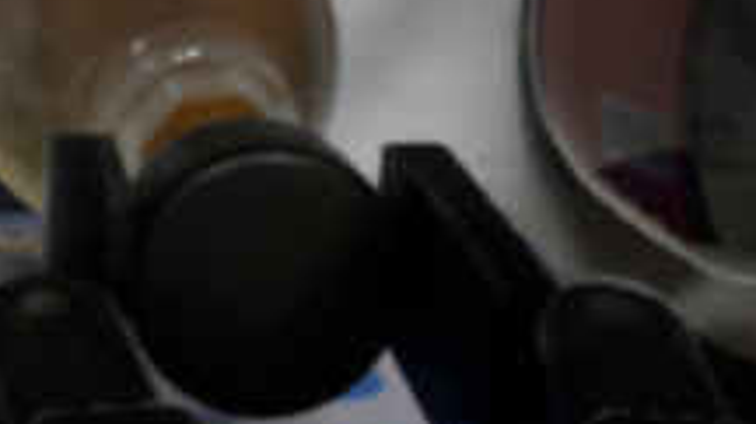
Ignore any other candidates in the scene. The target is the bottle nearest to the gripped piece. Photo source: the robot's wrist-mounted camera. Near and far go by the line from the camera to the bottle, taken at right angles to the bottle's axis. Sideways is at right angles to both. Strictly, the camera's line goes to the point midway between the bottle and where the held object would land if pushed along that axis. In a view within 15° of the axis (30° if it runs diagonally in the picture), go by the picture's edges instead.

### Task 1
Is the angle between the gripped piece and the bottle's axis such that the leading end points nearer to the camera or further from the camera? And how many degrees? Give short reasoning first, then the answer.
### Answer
Leading end at [245, 248]
10 mm back along its center line: [262, 275]
If it were straight, that would be at [264, 283]
The difference has a component of 7.2 px nearer to the camera
At about 9.07 px/mm, that's 7.2 / 9.07 = 0.8 mm
Its rear end leans asin(0.8 / 10) = 5° that way, so its leading end points further from the camera
So: Further, 5°

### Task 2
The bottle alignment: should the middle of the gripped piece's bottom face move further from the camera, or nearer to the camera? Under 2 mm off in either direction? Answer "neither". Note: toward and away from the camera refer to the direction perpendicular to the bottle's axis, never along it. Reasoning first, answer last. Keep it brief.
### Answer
Leading end at [245, 248], bottle at [219, 173]
Gap along the axis ≈ 32.1 mm
Pushed straight on, it lands at [197, 161]
Its miss has a component of 21.4 px nearer to the camera
Scale that way ≈ 7.24 px/mm
Offset = 21.4 / 7.24 = 3.0 mm
So: Further

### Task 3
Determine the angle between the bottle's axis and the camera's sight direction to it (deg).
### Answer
21°

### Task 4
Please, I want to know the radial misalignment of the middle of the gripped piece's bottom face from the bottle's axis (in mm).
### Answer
3.4 mm
